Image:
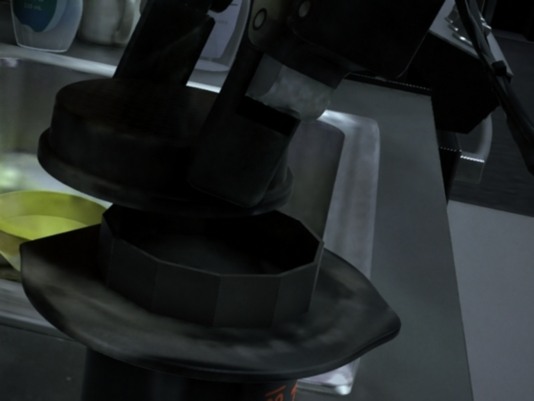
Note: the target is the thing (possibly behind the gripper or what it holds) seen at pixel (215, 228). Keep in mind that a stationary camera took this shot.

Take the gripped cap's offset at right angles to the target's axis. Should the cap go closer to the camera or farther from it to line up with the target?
Closer
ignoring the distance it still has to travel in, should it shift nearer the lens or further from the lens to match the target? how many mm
nearer the lens, 14 mm
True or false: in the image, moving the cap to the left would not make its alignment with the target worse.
False
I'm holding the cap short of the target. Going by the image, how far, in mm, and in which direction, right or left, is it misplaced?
16 mm, left
